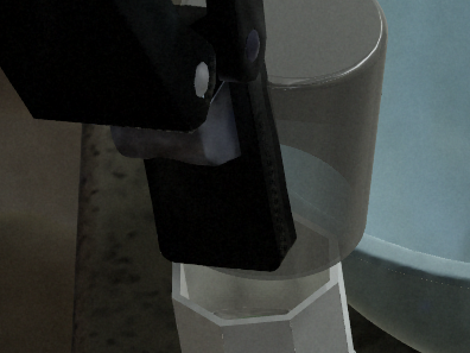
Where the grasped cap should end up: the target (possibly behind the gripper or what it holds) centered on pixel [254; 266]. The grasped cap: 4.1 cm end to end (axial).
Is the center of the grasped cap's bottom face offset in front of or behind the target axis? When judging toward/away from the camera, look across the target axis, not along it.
behind

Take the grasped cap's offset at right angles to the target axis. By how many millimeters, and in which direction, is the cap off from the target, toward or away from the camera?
1.0 mm away from the camera

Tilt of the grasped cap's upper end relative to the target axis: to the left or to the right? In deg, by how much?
right, 12 degrees

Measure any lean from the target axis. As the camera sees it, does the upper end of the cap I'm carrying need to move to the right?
No

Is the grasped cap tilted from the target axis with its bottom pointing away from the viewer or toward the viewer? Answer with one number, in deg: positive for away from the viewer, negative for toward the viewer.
+2
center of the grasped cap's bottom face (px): (259, 207)
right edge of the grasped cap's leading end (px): (365, 207)
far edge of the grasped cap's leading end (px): (249, 136)
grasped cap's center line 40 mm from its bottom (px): (284, 20)
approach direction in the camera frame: [0.09, 0.74, 0.67]
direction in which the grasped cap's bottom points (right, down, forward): [-0.13, 0.74, 0.66]
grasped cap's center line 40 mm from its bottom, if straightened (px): (229, 19)
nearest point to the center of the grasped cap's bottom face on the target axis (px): (245, 213)
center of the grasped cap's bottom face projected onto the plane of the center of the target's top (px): (268, 260)
